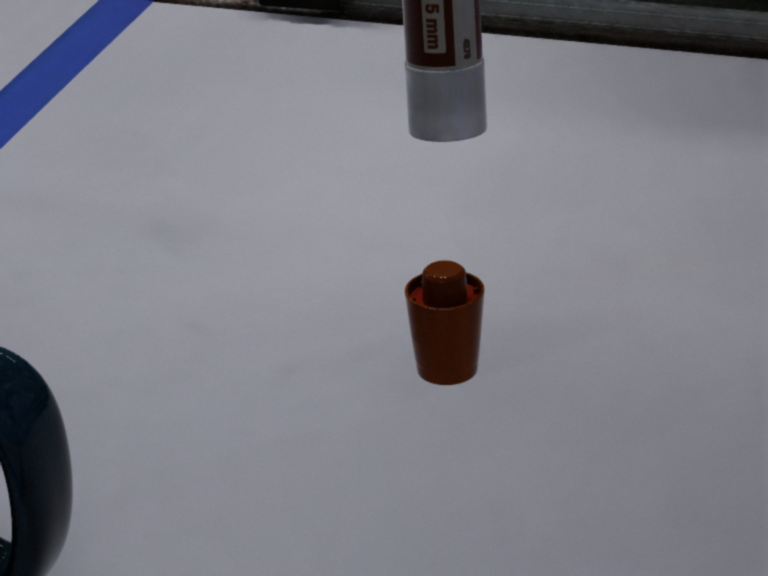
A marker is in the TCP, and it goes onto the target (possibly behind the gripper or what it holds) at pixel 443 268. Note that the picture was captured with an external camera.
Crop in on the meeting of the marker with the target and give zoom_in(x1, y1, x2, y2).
zoom_in(130, 0, 600, 470)
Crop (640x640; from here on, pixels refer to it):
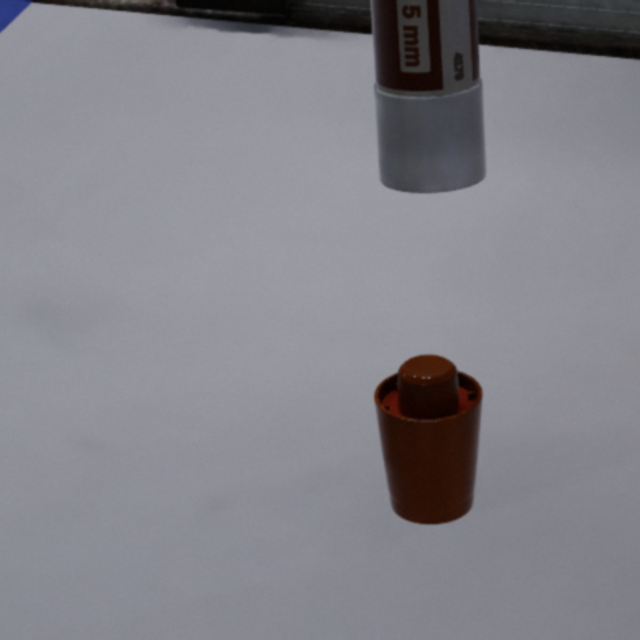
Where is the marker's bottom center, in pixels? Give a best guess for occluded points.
[433, 177]
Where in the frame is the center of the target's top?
[427, 366]
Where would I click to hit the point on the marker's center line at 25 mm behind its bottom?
[425, 32]
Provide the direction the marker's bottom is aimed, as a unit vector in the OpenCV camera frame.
[0.06, 0.93, 0.36]
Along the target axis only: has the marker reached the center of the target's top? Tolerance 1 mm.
No
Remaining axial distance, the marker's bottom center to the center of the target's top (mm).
36.1 mm
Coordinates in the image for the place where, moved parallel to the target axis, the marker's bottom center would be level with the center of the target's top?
[439, 365]
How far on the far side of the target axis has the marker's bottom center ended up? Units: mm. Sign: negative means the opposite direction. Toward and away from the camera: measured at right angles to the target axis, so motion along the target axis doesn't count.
0.2
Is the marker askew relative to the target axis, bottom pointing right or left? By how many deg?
Right, 1.1 degrees
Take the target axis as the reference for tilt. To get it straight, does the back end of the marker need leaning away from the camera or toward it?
Toward the camera
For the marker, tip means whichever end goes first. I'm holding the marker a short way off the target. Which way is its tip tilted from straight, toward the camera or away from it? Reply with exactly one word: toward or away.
toward
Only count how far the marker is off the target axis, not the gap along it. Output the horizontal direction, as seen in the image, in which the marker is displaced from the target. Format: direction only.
right
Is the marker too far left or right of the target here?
right
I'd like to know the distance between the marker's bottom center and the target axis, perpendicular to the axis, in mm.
2.1 mm
